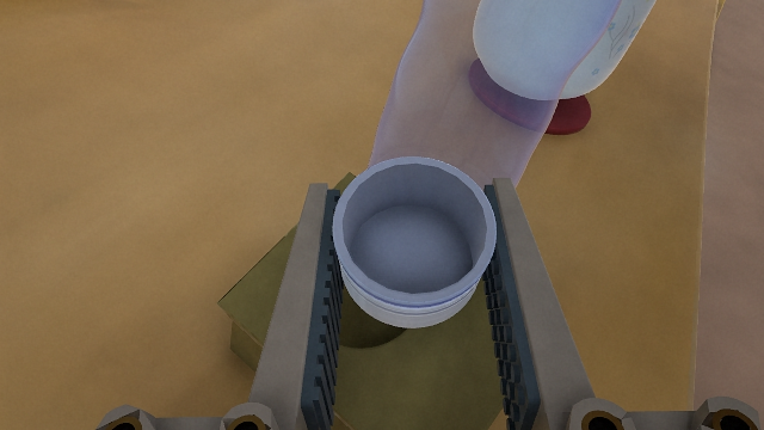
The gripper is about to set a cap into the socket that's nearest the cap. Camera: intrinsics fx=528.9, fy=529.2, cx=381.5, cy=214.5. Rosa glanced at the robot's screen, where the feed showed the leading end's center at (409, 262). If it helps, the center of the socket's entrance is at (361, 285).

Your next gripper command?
Shift the cap 12.7 mm left and 4.2 mm farther from the camera. Then slide it straight in.
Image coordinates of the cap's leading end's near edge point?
(409, 329)
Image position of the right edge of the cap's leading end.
(478, 264)
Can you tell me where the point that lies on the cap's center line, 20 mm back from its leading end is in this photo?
(414, 226)
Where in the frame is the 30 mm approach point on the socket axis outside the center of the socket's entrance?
(358, 244)
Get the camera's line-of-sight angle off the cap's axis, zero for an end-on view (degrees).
22.1°
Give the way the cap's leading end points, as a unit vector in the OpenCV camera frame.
[0.00, 0.46, 0.89]
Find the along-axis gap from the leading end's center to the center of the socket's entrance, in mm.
29.7 mm
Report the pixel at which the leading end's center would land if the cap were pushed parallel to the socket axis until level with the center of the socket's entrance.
(404, 300)
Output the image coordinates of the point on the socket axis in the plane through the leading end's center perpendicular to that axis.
(358, 244)
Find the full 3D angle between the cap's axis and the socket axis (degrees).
0.7°
